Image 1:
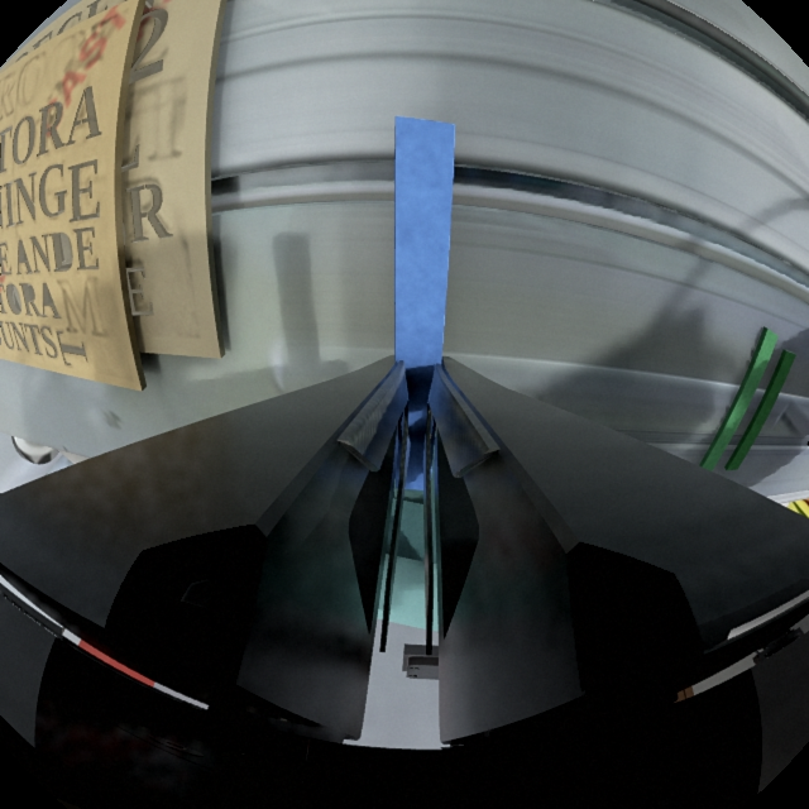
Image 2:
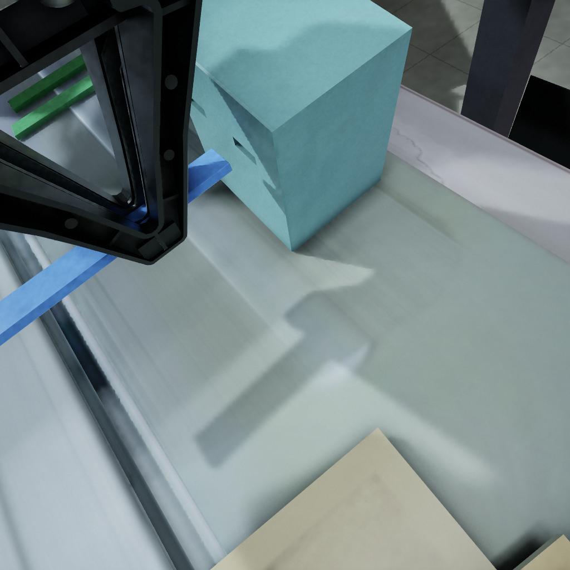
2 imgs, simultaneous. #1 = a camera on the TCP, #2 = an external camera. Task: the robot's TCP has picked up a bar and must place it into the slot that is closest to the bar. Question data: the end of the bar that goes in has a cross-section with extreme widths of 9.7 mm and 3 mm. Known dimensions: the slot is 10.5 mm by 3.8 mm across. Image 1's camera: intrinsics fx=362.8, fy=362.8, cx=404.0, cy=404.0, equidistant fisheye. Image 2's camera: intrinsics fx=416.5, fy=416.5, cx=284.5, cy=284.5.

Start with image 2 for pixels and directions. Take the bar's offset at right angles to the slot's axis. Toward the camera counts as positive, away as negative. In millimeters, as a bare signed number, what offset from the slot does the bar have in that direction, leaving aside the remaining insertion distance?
1.2
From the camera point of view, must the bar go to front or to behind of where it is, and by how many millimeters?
To behind, 1.2 mm
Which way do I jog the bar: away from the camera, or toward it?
away
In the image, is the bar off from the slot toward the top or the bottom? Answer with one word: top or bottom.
top
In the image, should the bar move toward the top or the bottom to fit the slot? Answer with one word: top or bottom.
bottom
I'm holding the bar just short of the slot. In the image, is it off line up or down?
up
